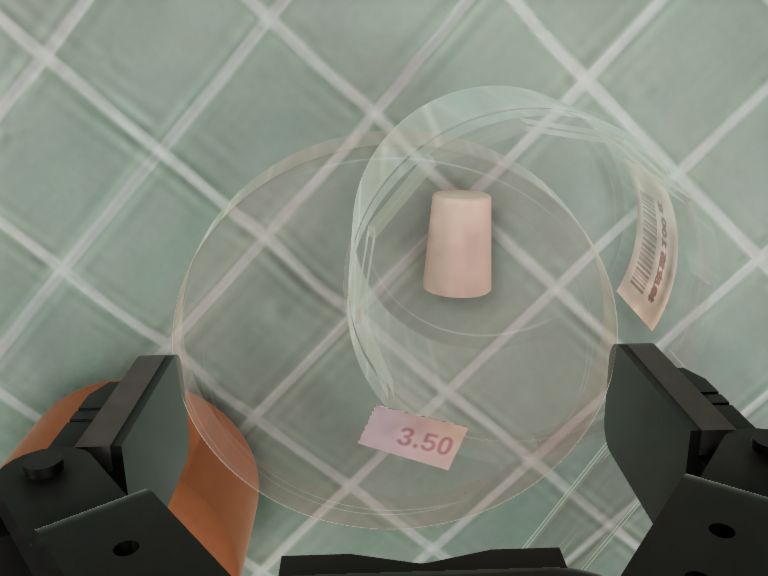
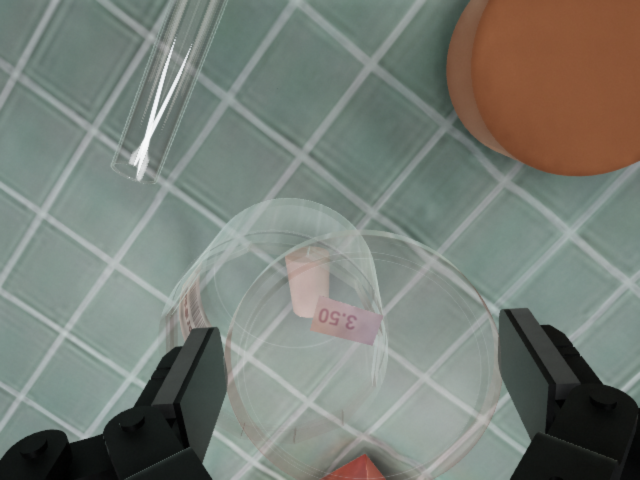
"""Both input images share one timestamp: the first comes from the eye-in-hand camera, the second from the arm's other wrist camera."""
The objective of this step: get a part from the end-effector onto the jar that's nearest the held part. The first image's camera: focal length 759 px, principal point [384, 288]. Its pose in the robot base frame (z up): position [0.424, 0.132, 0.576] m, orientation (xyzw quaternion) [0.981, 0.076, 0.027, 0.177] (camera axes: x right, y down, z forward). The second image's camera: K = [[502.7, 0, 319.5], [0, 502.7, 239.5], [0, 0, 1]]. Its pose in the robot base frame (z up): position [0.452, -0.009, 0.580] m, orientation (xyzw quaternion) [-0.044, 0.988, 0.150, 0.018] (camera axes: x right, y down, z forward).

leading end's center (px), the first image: [394, 336]
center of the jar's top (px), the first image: [533, 305]
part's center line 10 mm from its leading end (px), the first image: [396, 363]
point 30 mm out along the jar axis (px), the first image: [570, 369]
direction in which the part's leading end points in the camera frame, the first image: [-0.03, -0.45, 0.89]
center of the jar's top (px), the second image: [272, 352]
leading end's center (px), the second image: [360, 358]
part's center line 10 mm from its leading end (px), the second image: [360, 373]
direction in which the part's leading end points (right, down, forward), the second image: [0.06, -0.19, 0.98]
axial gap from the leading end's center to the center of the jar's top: 11 mm
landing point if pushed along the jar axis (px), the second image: [359, 342]
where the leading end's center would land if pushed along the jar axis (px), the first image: [392, 316]
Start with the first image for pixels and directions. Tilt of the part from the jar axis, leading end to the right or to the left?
right
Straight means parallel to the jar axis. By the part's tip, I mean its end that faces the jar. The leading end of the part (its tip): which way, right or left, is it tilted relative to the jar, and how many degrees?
Right, 2°
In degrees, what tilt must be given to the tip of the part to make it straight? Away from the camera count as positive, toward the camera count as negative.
+6°
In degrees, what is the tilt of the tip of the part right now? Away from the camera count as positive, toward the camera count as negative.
-6°
